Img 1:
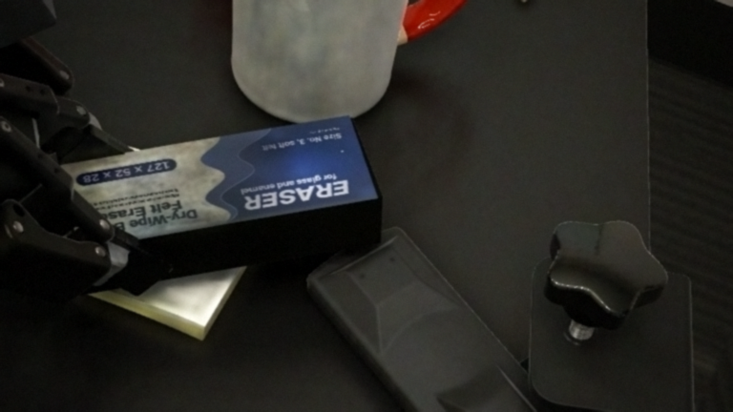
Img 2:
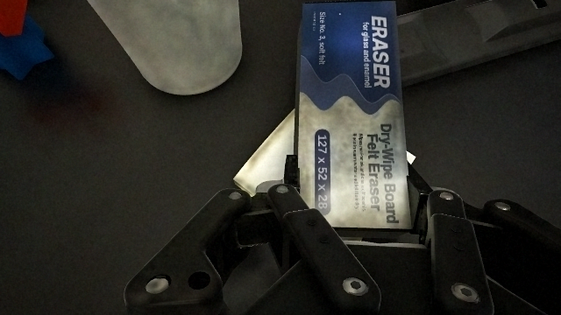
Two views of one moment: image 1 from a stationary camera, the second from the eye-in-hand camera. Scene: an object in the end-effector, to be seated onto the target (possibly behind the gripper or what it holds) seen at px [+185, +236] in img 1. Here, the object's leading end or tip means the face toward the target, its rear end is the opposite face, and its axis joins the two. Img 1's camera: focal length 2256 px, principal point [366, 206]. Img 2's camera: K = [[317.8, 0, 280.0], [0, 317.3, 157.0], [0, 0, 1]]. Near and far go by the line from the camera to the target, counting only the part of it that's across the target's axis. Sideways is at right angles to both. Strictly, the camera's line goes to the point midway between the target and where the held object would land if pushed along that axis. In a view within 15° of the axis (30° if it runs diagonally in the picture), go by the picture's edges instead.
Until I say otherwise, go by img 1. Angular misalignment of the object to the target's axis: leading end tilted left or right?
right
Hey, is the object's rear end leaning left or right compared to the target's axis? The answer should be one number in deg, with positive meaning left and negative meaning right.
6
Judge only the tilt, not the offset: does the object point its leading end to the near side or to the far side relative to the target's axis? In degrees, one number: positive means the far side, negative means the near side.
-3
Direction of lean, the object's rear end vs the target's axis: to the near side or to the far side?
far side
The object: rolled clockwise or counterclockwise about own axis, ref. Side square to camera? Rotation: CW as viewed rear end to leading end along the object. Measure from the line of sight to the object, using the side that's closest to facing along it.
counterclockwise
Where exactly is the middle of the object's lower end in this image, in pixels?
[219, 224]
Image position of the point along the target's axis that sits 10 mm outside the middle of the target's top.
[186, 221]
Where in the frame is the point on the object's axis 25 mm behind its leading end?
[216, 183]
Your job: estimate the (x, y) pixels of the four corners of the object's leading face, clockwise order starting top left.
[60, 205], [353, 156], [381, 244], [77, 296]
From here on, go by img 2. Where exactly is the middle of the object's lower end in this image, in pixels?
[340, 125]
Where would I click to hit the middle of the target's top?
[335, 152]
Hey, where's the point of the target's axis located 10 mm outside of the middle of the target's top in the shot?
[337, 144]
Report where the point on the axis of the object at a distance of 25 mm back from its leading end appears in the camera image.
[345, 105]
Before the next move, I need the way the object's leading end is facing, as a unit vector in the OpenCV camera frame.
[0.07, 0.30, 0.95]
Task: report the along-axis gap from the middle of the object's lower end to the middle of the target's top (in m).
0.0082 m
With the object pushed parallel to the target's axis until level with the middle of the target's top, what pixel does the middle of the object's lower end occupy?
[338, 131]
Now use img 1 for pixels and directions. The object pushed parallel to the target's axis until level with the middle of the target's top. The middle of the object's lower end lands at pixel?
[218, 237]
